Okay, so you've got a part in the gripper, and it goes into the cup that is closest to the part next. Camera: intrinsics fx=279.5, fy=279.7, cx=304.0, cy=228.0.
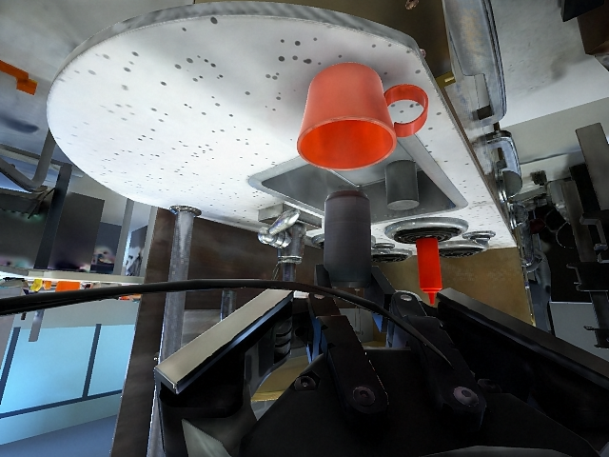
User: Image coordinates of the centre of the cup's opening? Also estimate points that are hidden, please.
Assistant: [345, 148]
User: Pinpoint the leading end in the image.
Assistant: [347, 196]
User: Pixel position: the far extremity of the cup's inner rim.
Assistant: [345, 169]
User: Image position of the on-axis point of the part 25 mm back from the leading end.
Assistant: [347, 237]
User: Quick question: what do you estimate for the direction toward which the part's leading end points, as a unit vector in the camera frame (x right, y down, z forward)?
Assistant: [0.03, -0.98, 0.20]
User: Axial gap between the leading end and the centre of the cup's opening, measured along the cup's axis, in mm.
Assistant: 26 mm
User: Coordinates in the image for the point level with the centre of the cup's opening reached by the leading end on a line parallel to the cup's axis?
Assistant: [346, 158]
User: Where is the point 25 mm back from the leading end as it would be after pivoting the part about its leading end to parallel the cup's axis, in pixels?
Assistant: [347, 236]
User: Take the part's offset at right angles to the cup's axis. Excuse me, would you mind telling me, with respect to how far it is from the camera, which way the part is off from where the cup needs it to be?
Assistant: Too far from the camera
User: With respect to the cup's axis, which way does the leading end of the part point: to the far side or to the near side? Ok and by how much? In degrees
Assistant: 3 deg to the near side
